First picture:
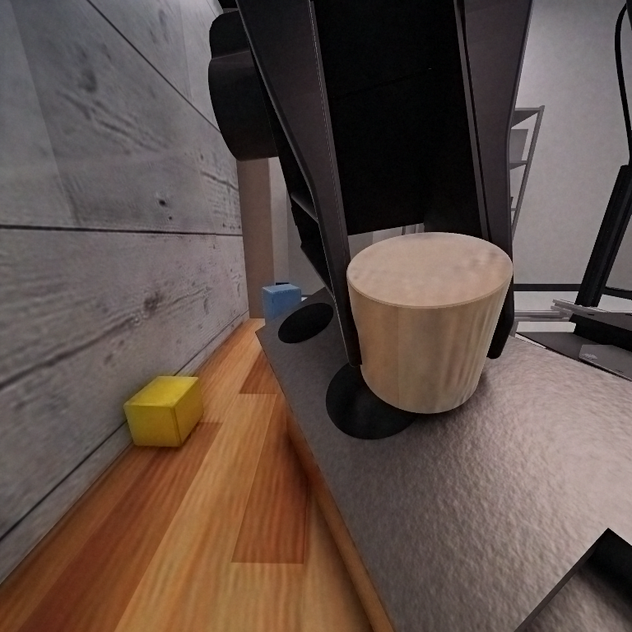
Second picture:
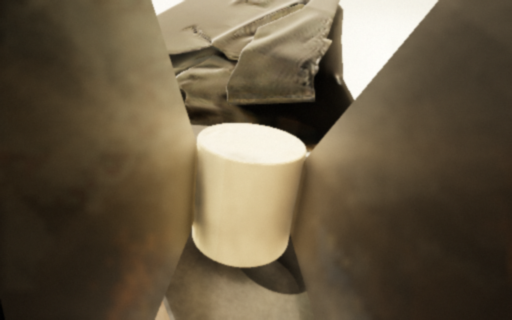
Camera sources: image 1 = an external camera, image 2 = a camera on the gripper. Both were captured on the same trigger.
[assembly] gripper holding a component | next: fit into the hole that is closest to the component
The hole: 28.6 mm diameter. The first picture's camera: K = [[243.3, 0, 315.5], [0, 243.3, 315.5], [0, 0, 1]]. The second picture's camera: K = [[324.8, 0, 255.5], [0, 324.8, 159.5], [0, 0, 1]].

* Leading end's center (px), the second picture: (240, 234)
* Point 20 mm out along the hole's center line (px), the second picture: (300, 204)
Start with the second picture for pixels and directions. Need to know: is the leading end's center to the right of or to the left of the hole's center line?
Left
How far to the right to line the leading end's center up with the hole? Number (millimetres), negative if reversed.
11.9
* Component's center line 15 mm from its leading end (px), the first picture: (417, 320)
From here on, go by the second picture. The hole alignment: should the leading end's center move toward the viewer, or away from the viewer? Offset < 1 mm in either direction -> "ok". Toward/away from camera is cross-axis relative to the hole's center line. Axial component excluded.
Away
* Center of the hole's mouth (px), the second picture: (275, 254)
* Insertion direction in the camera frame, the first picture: [0.41, 0.76, 0.50]
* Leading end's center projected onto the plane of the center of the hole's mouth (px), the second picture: (235, 247)
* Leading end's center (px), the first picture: (414, 364)
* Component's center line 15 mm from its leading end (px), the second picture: (246, 189)
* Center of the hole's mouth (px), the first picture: (372, 389)
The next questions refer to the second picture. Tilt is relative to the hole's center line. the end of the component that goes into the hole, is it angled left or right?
right
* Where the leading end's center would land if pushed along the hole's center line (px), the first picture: (418, 376)
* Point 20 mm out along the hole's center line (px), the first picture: (348, 338)
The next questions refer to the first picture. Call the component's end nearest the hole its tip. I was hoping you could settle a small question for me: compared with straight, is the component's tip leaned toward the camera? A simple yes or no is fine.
No
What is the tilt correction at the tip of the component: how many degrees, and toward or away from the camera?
5.3° toward the camera
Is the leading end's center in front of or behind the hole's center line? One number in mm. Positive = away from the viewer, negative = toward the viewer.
-0.6
